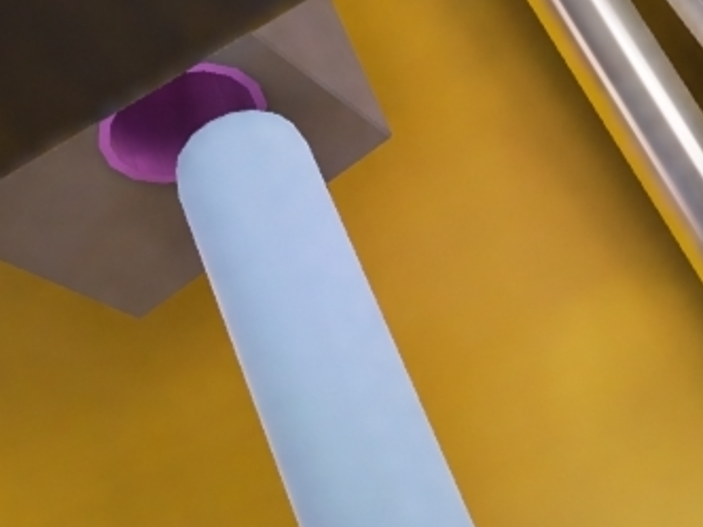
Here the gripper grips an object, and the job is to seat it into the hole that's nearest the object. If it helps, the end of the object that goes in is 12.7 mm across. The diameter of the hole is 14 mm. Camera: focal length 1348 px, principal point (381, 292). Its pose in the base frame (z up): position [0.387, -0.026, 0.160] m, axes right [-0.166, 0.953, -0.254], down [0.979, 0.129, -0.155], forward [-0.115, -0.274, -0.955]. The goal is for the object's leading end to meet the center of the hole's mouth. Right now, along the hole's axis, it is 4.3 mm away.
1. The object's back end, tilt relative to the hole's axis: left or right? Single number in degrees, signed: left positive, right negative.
-1

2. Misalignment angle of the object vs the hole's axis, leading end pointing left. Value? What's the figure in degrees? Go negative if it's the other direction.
1

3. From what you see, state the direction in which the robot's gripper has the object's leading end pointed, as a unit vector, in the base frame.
[-0.79, -0.57, -0.22]

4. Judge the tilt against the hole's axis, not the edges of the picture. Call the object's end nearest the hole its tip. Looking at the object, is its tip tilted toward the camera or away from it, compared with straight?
toward

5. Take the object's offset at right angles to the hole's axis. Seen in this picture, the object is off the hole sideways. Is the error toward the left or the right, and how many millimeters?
Toward the right, 4 mm

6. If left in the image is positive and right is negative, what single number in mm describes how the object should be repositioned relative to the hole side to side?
+4 mm

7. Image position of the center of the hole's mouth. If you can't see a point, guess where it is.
(183, 125)

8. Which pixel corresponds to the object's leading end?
(234, 147)

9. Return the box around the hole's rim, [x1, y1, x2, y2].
[109, 70, 255, 176]

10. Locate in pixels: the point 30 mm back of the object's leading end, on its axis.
(346, 427)

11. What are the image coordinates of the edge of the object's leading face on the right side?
(296, 125)

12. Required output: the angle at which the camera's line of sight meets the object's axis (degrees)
55°

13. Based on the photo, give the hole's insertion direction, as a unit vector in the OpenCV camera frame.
[-0.33, -0.79, 0.51]

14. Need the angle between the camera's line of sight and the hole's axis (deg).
50°

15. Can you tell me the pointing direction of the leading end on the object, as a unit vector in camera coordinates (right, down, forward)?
[-0.36, -0.81, 0.46]

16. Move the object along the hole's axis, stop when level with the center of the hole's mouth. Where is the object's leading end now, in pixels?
(222, 114)

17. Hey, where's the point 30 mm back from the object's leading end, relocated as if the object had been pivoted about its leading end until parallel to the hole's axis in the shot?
(336, 421)

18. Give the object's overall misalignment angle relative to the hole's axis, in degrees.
4°
